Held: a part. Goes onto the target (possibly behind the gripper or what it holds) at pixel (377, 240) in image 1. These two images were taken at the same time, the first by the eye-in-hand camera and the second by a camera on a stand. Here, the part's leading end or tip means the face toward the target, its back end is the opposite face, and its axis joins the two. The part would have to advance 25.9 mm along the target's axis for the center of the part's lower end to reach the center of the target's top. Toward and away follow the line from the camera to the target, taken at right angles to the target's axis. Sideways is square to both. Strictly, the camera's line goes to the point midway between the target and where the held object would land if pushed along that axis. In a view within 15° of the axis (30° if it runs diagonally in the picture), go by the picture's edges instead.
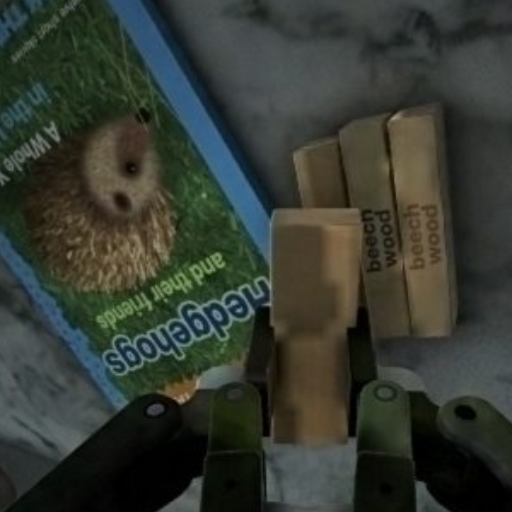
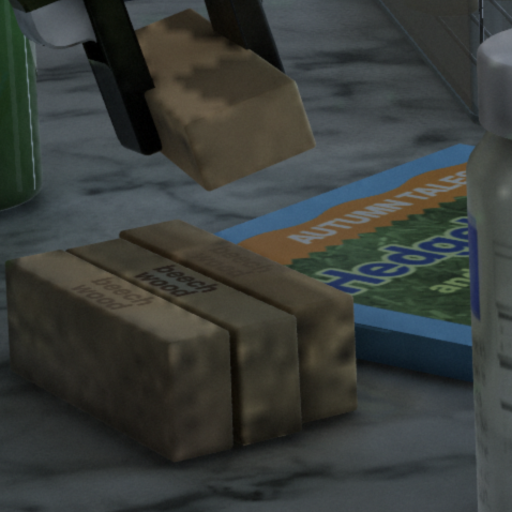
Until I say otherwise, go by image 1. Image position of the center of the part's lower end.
(312, 322)
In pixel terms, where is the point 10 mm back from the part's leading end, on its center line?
(312, 337)
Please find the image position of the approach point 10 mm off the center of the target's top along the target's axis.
(372, 251)
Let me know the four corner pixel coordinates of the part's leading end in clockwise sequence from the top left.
(272, 206), (359, 208), (345, 417), (274, 415)
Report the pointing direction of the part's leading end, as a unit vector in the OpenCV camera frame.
[0.04, -0.47, 0.88]
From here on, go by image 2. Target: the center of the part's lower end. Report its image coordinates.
(210, 130)
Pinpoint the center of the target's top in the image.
(176, 280)
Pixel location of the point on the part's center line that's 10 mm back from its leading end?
(196, 87)
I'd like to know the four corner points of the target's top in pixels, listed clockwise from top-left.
(61, 249), (122, 236), (298, 314), (234, 328)
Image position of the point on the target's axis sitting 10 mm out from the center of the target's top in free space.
(173, 234)
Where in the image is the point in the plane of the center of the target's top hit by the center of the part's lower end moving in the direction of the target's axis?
(217, 247)
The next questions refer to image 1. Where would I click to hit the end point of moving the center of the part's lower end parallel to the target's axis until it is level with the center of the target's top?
(331, 289)
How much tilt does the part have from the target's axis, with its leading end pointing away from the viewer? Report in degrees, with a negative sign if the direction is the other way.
6.3
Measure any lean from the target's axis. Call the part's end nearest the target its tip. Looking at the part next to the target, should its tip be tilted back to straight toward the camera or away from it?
Its tip should be tilted back toward the camera.
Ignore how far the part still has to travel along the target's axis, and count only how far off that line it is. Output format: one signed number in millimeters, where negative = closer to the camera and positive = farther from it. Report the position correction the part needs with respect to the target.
-24.6
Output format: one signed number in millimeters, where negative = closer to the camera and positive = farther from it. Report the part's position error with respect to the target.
24.6
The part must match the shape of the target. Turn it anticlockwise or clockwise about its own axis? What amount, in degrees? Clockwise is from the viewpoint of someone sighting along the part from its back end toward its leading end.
Anticlockwise, 13.2°
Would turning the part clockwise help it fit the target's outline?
No.
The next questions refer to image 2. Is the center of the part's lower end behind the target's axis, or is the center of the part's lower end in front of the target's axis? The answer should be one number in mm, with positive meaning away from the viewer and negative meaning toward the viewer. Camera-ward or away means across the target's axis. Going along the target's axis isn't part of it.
23.6
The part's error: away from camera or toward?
Away from the camera.
